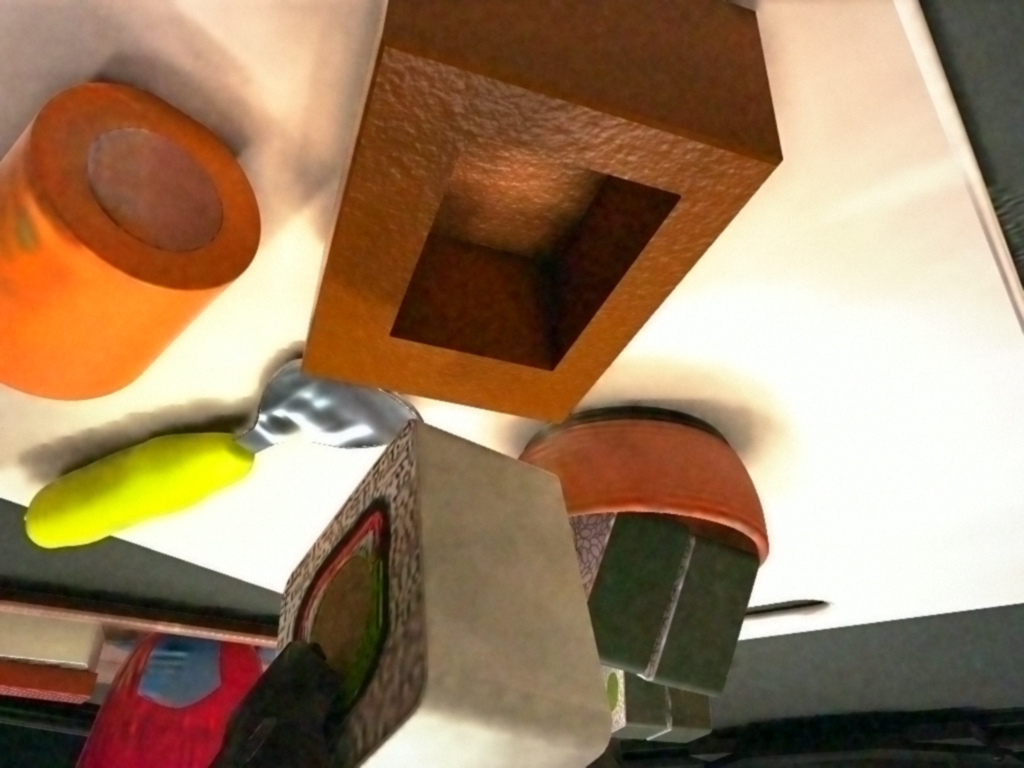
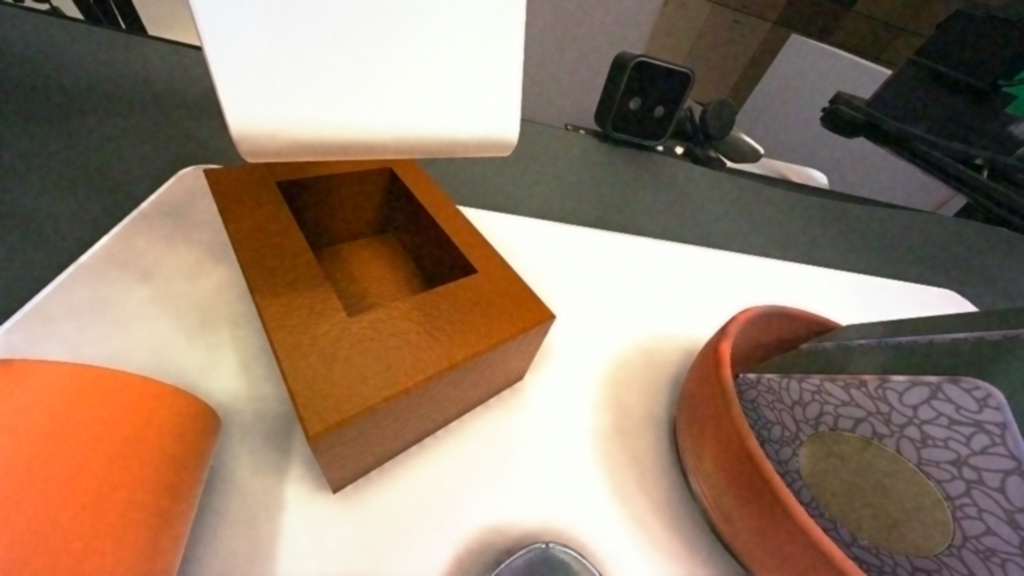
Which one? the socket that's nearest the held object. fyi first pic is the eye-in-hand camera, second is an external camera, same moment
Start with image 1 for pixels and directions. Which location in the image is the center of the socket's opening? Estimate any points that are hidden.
(518,274)
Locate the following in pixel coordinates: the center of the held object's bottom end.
(414,526)
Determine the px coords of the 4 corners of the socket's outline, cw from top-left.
(467,134), (683,195), (552,371), (388,336)
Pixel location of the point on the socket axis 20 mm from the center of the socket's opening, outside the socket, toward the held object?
(513,401)
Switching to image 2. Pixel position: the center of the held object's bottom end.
(375,136)
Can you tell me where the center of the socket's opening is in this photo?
(374,225)
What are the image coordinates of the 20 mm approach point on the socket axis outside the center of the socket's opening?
(369,136)
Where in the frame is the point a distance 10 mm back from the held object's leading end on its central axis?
(361,35)
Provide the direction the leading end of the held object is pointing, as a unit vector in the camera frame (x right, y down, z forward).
[-0.04, 0.87, 0.49]
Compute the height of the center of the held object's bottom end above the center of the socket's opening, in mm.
30.4
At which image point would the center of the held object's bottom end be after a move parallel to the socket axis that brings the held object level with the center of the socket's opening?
(382,298)
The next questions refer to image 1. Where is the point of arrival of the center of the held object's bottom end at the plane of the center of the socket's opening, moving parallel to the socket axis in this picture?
(433,339)
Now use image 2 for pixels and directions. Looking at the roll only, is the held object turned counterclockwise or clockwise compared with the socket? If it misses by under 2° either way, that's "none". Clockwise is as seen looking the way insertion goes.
Clockwise
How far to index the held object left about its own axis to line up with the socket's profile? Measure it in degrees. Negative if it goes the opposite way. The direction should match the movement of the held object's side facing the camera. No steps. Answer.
-16
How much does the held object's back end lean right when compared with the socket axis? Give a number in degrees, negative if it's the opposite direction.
-5
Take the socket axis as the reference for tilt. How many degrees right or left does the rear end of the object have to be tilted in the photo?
5° right.
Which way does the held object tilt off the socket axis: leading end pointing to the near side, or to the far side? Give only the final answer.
Near side
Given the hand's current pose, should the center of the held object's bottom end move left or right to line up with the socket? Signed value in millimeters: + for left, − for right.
0.8
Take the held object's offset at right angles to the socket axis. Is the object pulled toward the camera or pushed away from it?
pulled
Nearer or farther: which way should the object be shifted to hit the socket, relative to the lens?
Farther
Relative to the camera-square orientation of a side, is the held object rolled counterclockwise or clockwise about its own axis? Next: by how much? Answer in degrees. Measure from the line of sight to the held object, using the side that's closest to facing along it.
5° counterclockwise
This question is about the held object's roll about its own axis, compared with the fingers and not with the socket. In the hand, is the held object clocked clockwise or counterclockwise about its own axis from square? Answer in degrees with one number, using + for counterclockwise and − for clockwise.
-1
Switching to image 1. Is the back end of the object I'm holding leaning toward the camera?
Yes.
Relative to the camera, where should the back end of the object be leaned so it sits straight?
Away from the camera
